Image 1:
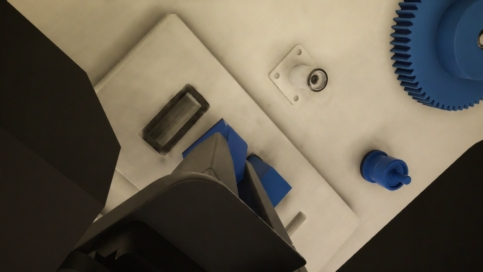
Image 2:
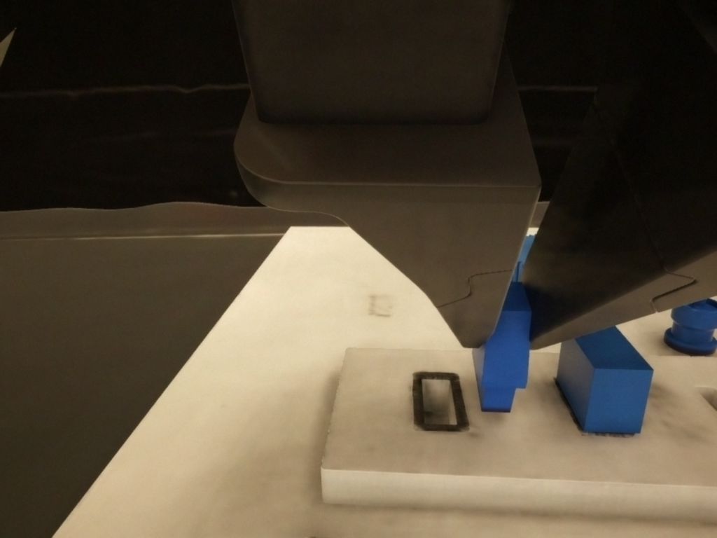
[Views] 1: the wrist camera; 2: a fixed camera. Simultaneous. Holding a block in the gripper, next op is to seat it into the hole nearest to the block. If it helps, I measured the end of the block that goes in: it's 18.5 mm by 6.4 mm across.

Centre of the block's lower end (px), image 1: (208, 141)
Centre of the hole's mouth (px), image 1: (175, 119)
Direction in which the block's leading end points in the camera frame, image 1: [-0.21, -0.43, 0.88]
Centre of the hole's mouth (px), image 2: (438, 399)
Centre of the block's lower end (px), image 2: (489, 380)
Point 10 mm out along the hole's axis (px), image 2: (439, 362)
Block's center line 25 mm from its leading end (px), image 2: (505, 301)
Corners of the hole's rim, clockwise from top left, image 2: (421, 376), (450, 377), (458, 425), (424, 423)
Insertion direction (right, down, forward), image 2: [0.02, 0.94, 0.35]
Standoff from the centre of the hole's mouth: 4.1 mm
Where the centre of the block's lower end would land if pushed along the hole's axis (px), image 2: (488, 395)
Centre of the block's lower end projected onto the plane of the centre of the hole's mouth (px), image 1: (203, 138)

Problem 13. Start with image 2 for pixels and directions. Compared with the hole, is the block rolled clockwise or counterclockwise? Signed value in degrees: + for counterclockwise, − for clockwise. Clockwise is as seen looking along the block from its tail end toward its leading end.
+1

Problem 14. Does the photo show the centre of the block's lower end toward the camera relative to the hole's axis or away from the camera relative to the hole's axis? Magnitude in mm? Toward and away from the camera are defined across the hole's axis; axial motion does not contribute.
Away, 4.0 mm

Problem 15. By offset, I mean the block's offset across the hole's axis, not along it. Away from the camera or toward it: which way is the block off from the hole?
away

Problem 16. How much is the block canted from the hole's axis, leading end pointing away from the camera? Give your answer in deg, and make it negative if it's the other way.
+16

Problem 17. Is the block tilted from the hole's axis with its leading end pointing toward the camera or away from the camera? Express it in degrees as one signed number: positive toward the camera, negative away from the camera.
-16

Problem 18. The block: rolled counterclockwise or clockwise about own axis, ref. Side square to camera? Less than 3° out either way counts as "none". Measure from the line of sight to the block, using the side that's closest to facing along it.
Counterclockwise

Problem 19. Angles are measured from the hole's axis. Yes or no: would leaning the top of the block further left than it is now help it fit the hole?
yes

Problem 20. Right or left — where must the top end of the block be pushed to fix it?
It must be pushed to the left.

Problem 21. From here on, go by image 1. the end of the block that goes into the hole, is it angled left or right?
right
